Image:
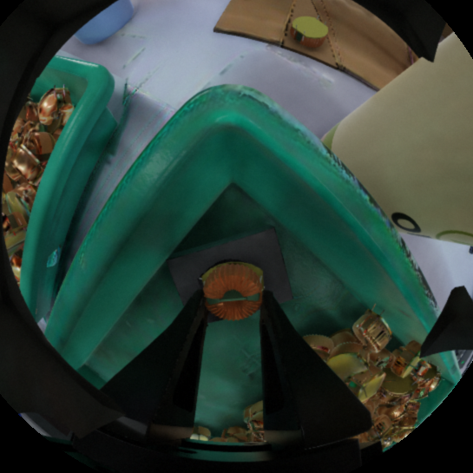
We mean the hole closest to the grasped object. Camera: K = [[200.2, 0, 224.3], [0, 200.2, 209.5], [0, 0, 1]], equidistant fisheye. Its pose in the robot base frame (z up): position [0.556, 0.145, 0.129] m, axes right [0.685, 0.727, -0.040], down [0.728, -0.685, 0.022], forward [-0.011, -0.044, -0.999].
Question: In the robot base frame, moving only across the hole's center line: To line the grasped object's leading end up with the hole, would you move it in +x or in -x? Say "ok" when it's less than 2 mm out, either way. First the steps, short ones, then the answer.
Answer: Move right ≈ -1.0 mm, along [0.69, 0.73, 0.00]
Move away from the camera ≈ 2.2 mm, along [0.73, -0.69, 0.00]
x: -1.0 × 0.69 + 2.2 × 0.73 = 0.9 mm
Answer: ok
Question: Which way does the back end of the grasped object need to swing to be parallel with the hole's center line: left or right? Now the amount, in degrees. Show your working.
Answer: Leading end at [232, 284]
10 mm back along its center line: [232, 294]
If it were straight, that would be at [232, 291]
The difference has a component of 0.5 px left
At about 1.99 px/mm, that's 0.5 / 1.99 = 0.3 mm
Its back end leans asin(0.3 / 10) = 2° that way, so its leading end points right
Answer: Right, 2°
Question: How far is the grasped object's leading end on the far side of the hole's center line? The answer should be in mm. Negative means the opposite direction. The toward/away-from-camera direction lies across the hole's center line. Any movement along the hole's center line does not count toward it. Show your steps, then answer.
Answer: Leading end at [232, 284], hole at [231, 284]
Gap along the axis ≈ 4.4 mm
Pushed straight in, it lands at [232, 281]
Its miss has a component of 3.5 px toward the camera
Scale that way ≈ 1.59 px/mm
Offset = 3.5 / 1.59 = 2.2 mm
Answer: -2.2
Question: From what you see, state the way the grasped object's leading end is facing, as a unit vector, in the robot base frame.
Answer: [-0.09, 0.13, -0.99]
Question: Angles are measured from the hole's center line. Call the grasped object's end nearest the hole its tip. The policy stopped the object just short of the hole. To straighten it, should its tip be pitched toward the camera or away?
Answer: Its tip should be pitched away from the camera.
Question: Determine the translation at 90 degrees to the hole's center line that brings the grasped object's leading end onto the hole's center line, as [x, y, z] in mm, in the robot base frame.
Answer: [0.9, -2.2, 0.0]
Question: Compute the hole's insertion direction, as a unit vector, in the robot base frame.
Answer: [0.00, 0.00, -1.00]
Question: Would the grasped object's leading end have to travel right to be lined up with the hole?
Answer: No
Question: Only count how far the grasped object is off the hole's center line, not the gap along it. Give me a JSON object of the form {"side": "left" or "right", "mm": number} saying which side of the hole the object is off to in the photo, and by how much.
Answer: {"side": "right", "mm": 1.0}
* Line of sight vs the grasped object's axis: 31°
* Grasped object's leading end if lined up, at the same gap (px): [231, 287]
